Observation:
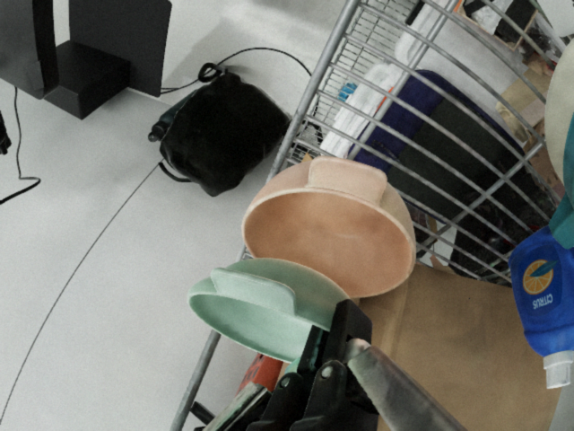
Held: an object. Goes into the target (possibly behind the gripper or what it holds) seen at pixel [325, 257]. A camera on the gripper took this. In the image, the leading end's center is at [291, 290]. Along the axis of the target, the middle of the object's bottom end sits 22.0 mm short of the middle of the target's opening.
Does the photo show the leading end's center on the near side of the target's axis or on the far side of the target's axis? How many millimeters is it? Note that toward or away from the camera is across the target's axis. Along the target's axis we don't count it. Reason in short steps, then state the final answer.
Leading end at [291, 290], target at [325, 257]
Gap along the axis ≈ 22.0 mm
Pushed straight in, it lands at [300, 264]
Its miss has a component of 13.6 px to the far side
Scale that way ≈ 0.74 px/mm
Offset = 13.6 / 0.74 = 18.4 mm
Answer: 18.4 mm to the far side
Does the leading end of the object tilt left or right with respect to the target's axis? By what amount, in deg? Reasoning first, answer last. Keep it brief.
Leading end at [291, 290]
30 mm back along its center line: [277, 330]
If it were straight, that would be at [278, 330]
The difference has a component of 0.9 px left
At about 1.57 px/mm, that's 0.9 / 1.57 = 0.6 mm
Its tail end leans asin(0.6 / 30) = 1° that way, so its leading end points right
Answer: 1° right
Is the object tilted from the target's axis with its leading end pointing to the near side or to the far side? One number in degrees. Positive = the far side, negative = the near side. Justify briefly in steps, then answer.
If it were straight, the object would be seen about 66° from end-on
It's seen about 66° from end-on
Its tail end leans 66 - 66 = 0°
Answer: 0
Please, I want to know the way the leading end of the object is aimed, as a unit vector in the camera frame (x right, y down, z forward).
[0.31, -0.72, 0.63]
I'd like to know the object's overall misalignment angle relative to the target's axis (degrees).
1
